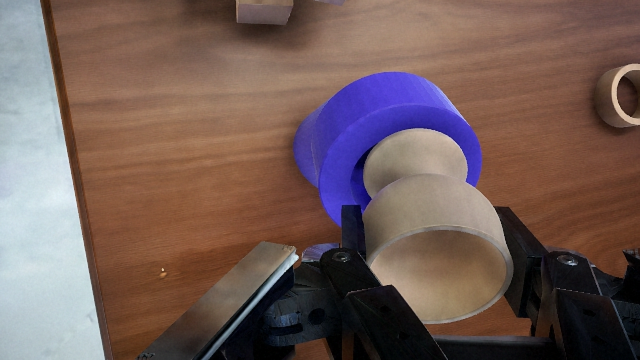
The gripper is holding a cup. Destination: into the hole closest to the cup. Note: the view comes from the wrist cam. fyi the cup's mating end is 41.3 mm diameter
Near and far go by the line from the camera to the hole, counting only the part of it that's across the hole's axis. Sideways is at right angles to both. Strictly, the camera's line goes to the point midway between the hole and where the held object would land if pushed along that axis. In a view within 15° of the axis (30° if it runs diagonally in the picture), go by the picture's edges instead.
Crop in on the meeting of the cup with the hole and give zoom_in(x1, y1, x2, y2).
zoom_in(240, 80, 520, 360)
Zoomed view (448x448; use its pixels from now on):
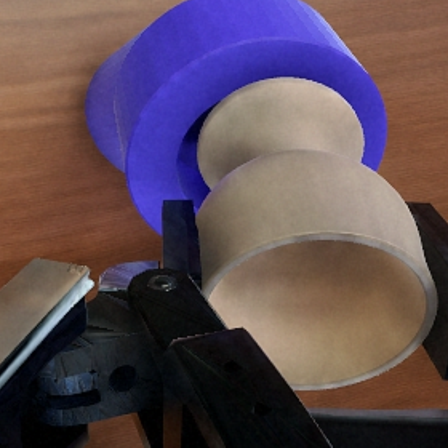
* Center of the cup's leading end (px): (277, 144)
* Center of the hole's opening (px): (257, 159)
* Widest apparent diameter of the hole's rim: 166 px
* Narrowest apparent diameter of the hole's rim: 129 px
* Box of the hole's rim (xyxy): [176, 87, 338, 222]
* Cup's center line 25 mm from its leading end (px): (290, 208)
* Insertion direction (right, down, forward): [-0.11, -0.57, 0.82]
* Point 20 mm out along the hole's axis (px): (278, 205)
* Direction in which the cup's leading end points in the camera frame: [0.04, -0.61, 0.79]
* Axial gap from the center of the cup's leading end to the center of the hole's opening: 4.3 mm
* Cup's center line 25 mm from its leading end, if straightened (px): (308, 204)
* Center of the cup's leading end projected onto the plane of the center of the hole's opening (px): (273, 135)

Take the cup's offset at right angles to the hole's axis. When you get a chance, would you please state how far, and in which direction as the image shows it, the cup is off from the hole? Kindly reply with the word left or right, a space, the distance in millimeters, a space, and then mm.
right 6.4 mm

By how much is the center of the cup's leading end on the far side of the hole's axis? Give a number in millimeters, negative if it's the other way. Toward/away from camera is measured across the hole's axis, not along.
-5.0

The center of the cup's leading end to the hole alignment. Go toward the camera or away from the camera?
Away

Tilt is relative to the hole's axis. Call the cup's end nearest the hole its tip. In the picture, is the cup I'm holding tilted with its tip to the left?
No

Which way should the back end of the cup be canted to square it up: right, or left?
It should be canted right.
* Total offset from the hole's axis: 8.1 mm
